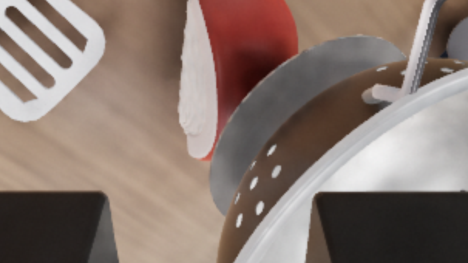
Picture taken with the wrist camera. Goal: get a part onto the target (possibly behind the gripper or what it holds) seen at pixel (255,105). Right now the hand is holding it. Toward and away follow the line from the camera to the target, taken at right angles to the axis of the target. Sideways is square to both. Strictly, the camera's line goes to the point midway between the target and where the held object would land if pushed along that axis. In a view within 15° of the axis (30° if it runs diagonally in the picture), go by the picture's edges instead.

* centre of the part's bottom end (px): (315, 134)
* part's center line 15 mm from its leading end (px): (350, 177)
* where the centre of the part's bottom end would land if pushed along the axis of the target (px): (269, 85)
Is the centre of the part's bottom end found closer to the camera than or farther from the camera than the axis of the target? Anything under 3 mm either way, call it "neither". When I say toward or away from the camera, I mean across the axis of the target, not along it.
neither
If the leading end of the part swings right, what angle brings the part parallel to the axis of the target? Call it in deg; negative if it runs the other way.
-4
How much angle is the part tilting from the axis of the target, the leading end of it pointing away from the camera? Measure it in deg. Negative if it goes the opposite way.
-6
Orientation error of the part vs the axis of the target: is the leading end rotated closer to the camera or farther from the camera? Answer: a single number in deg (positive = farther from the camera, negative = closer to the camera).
-6
